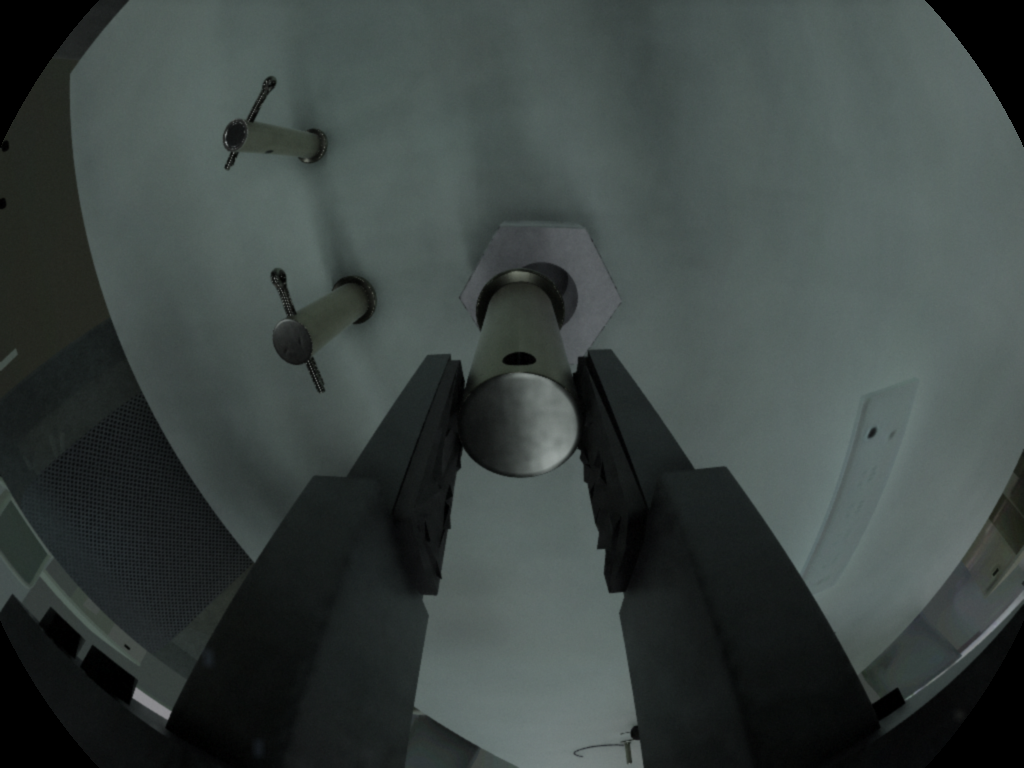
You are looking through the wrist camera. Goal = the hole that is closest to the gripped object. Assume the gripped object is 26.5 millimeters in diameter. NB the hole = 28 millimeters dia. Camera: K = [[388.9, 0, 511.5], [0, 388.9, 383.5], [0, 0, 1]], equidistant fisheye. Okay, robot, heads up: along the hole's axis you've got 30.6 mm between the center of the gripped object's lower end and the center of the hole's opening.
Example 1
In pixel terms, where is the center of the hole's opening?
(541, 298)

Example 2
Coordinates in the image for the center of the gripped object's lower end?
(520, 310)

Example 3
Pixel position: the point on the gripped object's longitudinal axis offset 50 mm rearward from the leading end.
(520, 386)

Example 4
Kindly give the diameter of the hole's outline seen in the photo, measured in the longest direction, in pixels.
73 px

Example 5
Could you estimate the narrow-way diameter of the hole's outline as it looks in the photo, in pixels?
70 px

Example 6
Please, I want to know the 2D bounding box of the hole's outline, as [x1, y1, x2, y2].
[504, 262, 577, 332]

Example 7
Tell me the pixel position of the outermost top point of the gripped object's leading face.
(520, 267)

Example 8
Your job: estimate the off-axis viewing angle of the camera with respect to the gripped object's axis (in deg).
16 degrees

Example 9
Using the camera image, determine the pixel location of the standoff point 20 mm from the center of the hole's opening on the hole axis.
(543, 312)

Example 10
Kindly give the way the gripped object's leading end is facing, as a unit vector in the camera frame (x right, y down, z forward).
[0.02, -0.45, 0.89]

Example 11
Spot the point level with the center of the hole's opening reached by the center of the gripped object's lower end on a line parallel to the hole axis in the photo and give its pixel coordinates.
(521, 288)

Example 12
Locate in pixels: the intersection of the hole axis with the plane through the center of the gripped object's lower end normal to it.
(545, 322)

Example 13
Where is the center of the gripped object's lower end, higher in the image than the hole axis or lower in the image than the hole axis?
higher

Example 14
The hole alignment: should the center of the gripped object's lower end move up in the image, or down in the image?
down

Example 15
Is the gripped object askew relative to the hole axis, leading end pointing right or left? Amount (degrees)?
left, 1 degree
